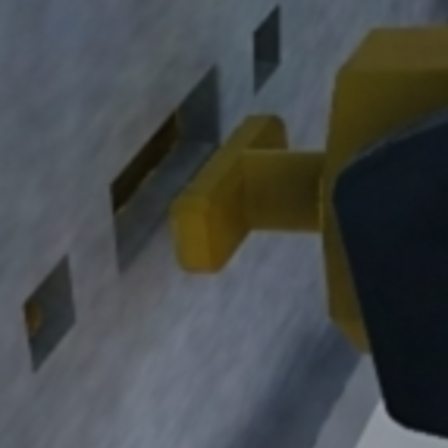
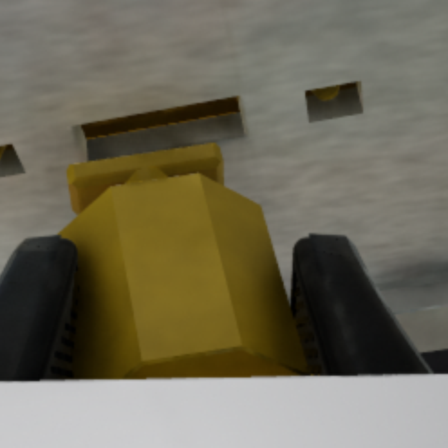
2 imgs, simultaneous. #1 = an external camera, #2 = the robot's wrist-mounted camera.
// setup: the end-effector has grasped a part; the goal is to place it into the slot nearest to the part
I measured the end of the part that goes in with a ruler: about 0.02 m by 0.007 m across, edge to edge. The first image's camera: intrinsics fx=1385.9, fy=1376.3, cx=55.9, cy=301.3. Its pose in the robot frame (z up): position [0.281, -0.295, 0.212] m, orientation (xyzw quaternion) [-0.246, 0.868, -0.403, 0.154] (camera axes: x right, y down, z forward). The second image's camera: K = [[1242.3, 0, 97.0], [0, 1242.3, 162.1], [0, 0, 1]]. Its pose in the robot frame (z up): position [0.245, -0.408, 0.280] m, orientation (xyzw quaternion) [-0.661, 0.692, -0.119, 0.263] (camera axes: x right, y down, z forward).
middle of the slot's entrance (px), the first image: [171, 165]
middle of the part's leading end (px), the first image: [209, 189]
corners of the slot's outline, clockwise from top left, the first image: [217, 67], [220, 146], [122, 271], [114, 187]
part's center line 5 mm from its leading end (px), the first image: [264, 190]
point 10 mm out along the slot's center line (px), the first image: [276, 185]
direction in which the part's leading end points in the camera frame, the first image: [-0.89, -0.06, 0.45]
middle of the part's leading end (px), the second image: [143, 166]
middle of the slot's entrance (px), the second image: [160, 133]
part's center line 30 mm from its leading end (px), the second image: [182, 356]
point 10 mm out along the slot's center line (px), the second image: [167, 196]
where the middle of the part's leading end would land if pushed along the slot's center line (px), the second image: [139, 136]
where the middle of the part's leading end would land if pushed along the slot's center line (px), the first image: [158, 179]
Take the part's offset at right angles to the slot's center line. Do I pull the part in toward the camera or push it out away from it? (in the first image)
Push it out away from the camera, 2.3 mm.
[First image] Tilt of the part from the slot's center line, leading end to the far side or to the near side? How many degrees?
0°
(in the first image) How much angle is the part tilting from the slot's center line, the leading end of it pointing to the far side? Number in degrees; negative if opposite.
0
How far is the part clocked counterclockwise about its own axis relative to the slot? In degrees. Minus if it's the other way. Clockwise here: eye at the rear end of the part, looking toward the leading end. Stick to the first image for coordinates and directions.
-8
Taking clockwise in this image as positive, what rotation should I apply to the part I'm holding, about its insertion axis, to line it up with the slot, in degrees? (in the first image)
-8°
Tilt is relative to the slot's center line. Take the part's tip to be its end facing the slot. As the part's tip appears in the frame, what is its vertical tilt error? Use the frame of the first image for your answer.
Tip tilted down
